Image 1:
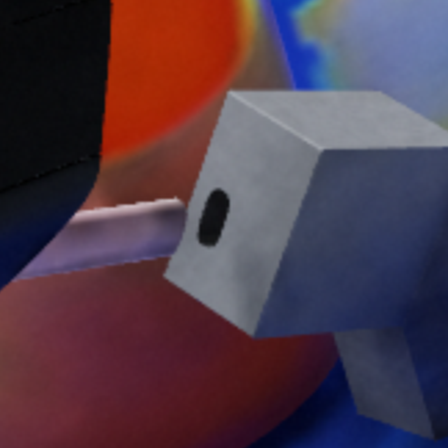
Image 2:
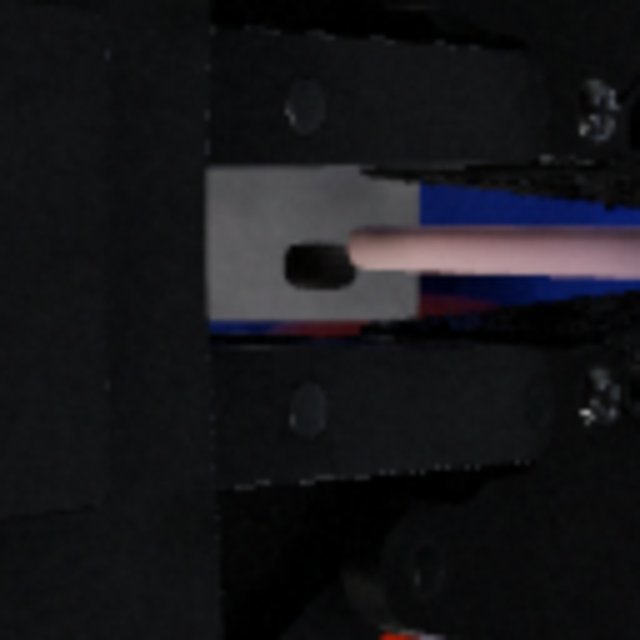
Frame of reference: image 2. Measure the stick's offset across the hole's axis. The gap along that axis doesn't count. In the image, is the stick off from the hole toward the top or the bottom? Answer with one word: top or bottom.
top
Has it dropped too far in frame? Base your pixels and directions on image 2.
No
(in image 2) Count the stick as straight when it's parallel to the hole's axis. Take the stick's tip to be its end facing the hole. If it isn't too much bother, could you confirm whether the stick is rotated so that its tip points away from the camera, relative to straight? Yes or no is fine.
No
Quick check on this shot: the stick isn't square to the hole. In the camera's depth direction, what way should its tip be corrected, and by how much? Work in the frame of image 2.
Away from the camera, 3°
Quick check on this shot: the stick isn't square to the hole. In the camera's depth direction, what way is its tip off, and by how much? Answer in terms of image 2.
Toward the camera, 3°
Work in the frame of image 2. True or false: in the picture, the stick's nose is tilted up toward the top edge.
False
